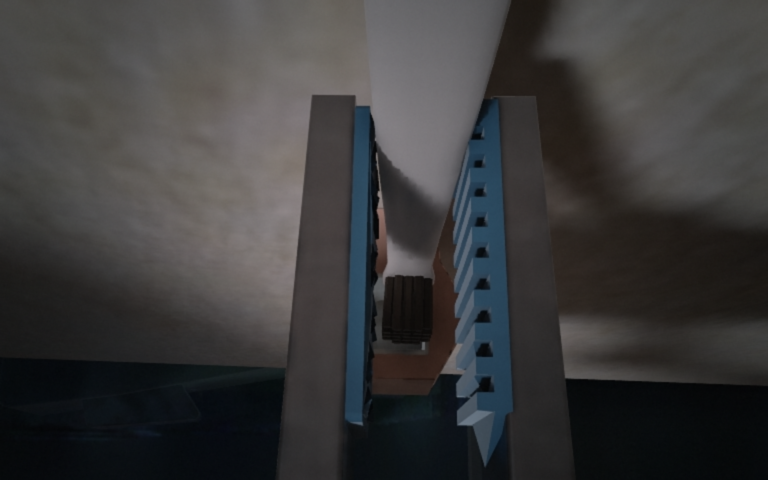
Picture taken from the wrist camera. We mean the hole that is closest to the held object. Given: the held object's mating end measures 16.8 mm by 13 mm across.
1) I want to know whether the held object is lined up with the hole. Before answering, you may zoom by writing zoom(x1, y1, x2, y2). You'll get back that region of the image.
zoom(300, 240, 470, 410)
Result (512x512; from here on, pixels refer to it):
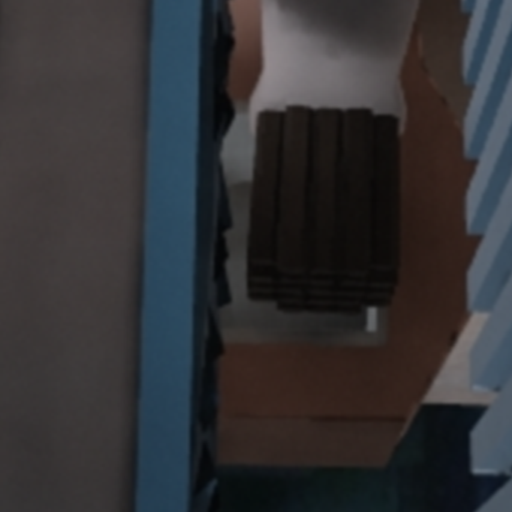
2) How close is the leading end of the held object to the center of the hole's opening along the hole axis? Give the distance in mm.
Unclear from nearly end-on: roughly 0 to 15 mm. A look from the side would help.
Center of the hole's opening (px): [292, 219]
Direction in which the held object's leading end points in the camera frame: [0.01, 0.32, 0.95]
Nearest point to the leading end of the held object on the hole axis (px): [292, 190]
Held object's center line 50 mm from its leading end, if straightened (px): [332, 59]
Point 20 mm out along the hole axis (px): [292, 169]
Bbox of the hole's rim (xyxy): [199, 110, 383, 332]
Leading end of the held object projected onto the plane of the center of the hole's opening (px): [319, 249]
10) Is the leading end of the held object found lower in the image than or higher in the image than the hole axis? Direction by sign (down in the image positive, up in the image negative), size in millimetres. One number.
2.9
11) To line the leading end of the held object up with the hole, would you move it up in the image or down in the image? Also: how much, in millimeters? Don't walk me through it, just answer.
Up, 2.9 mm
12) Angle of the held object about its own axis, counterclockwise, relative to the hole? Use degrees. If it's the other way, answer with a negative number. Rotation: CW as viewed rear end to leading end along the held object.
-1
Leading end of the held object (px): [321, 222]
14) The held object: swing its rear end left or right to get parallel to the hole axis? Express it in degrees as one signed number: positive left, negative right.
0
